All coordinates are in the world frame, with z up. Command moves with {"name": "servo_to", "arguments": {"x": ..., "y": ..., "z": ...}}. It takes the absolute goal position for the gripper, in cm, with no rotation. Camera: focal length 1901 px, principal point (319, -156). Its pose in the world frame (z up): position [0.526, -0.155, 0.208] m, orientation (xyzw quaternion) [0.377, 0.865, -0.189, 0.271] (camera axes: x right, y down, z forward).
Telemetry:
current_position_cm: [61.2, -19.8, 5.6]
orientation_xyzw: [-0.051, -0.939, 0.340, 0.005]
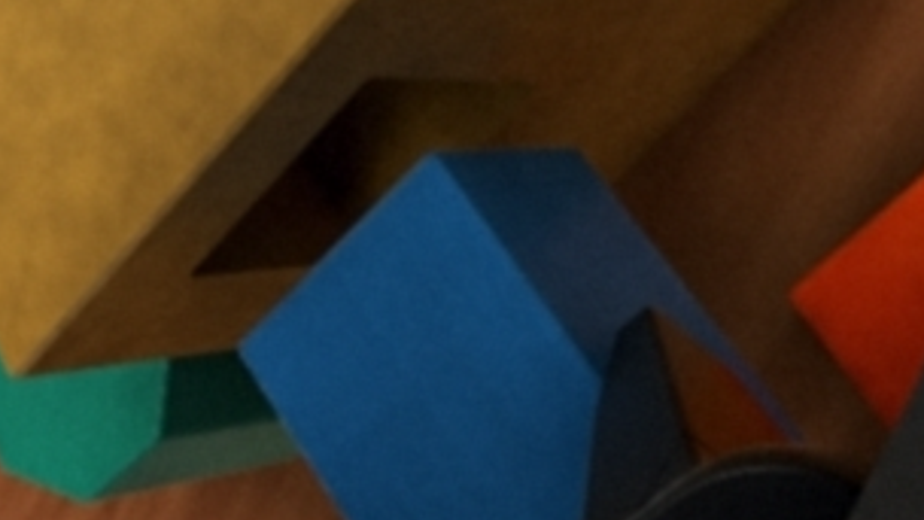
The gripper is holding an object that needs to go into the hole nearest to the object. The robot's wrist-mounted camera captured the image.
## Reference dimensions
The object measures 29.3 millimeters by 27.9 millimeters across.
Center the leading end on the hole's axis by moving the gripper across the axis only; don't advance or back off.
{"name": "servo_to", "arguments": {"x": 61.3, "y": -19.8, "z": 5.4}}
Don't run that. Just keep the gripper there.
{"name": "servo_to", "arguments": {"x": 61.2, "y": -19.8, "z": 5.6}}
